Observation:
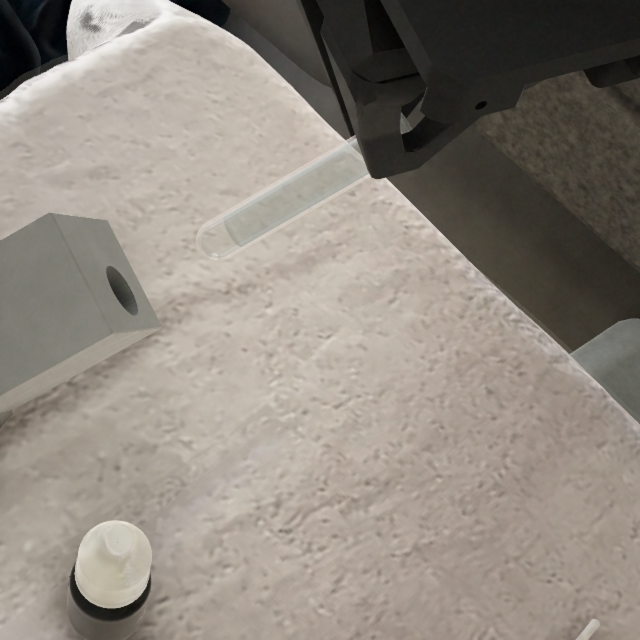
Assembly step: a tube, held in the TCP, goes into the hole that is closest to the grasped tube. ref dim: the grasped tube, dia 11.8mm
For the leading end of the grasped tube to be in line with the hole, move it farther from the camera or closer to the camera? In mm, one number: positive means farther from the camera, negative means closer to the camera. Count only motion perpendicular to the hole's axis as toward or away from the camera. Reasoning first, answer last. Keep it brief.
Leading end at [199, 250], hole at [122, 290]
Gap along the axis ≈ 24.5 mm
Pushed straight in, it lands at [125, 292]
Its miss has a component of 2.1 px farther from the camera
Scale that way ≈ 1.06 px/mm
Offset = 2.1 / 1.06 = 2.0 mm
=> -2.0

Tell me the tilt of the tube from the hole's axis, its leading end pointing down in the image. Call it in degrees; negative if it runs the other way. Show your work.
Leading end at [199, 250]
50 mm back along its center line: [354, 160]
If it were straight, that would be at [357, 163]
The difference has a component of 3.3 px up in the image
At about 3.73 px/mm, that's 3.3 / 3.73 = 0.9 mm
Its tail end leans asin(0.9 / 50) = 1° that way, so its leading end points down in the image
=> 1

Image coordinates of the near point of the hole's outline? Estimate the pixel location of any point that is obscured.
[114, 294]

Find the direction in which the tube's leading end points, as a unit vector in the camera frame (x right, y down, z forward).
[-0.85, 0.47, 0.23]

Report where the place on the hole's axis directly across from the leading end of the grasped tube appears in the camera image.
[197, 248]

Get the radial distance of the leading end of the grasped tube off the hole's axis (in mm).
2.2 mm
